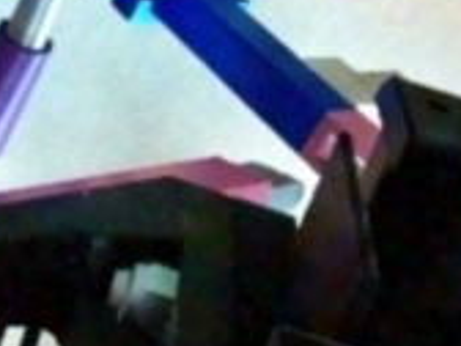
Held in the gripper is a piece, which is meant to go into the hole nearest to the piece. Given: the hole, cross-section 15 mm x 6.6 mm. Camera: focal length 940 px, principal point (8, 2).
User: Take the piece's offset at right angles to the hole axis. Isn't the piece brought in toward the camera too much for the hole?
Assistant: No
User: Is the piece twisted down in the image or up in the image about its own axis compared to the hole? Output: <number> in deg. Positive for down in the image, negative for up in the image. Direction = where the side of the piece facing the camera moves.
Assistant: -23
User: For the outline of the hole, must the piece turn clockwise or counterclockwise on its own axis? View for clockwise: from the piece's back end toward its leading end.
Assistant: clockwise
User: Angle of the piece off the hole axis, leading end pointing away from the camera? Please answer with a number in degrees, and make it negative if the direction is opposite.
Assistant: -3
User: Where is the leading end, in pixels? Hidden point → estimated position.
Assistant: (286, 182)
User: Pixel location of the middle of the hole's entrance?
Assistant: (353, 173)
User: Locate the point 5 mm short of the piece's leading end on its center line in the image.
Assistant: (269, 185)
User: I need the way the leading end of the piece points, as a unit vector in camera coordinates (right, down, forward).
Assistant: [0.83, -0.02, 0.56]
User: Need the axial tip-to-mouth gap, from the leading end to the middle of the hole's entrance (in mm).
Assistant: 8.1 mm
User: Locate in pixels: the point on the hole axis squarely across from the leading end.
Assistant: (328, 177)
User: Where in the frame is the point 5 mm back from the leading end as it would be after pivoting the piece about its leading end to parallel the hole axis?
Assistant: (270, 184)
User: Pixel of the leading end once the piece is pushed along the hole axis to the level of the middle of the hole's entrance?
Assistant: (310, 178)
